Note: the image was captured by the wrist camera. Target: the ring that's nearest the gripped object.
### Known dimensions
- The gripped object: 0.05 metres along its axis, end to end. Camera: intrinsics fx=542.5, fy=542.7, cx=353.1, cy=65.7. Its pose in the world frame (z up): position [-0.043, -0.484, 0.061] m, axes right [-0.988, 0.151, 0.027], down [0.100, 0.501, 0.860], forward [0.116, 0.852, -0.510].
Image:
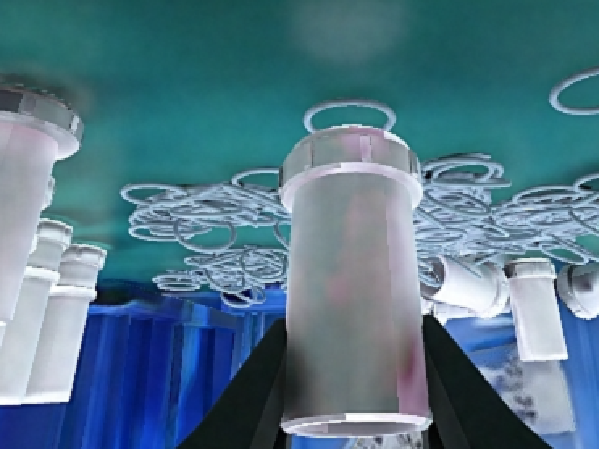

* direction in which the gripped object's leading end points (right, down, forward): [-0.02, -0.77, 0.64]

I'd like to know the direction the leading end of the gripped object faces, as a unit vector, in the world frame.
[0.02, 0.15, -0.99]
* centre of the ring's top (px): [349, 123]

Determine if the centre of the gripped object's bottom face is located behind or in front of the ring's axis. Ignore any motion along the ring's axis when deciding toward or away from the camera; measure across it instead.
in front

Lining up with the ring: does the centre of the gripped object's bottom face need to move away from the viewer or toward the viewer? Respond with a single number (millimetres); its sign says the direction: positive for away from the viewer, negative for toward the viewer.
15

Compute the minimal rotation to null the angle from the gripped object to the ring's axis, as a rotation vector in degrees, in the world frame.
[-9, 1, 0]

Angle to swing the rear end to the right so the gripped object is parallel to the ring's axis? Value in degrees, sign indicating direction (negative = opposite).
0
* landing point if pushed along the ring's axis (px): [349, 96]

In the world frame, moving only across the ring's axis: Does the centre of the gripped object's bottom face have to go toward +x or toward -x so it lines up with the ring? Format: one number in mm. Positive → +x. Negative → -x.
2

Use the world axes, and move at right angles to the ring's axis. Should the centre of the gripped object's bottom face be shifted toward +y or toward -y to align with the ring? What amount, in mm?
+y, 15 mm

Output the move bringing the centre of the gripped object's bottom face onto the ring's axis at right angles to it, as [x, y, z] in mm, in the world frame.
[2.4, 15.2, 0.0]

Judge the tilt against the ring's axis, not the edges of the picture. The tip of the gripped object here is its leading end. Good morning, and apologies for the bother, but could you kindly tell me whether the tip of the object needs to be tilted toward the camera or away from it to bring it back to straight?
Toward
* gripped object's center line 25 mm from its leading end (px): [353, 270]
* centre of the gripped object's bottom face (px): [350, 156]
